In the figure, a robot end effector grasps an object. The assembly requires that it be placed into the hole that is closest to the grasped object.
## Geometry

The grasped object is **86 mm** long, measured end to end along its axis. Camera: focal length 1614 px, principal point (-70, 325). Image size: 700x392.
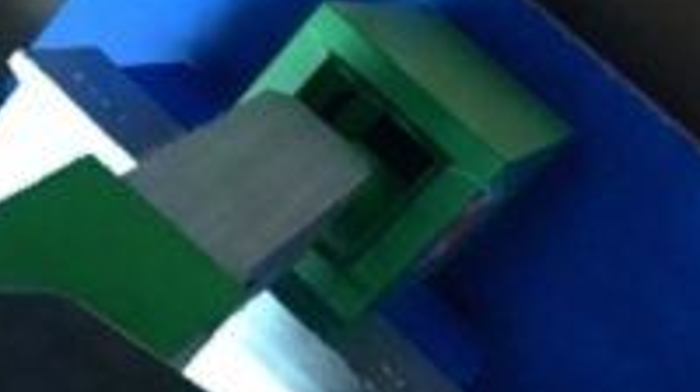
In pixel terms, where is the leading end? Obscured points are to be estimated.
(301, 164)

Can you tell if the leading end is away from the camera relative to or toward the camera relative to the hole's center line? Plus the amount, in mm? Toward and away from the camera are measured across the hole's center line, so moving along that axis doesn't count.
3.3 mm away

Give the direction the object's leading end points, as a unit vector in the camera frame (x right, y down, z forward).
[0.54, -0.33, 0.77]

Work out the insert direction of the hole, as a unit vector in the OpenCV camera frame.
[0.49, -0.17, 0.86]

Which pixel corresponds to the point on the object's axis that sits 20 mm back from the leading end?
(228, 215)

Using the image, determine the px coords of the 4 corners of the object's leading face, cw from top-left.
(292, 89), (375, 160), (310, 236), (231, 167)

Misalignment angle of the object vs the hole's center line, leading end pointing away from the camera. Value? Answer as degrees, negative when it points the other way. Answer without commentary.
-7

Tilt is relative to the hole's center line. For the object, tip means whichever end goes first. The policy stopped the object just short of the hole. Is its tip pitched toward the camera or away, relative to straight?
Its tip is pitched toward the camera.

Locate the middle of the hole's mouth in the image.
(337, 164)

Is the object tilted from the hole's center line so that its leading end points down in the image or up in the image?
Up

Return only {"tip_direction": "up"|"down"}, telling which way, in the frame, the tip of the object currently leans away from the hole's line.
{"tip_direction": "up"}

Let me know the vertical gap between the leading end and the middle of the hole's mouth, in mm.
1.8

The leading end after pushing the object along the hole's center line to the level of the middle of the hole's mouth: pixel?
(306, 162)
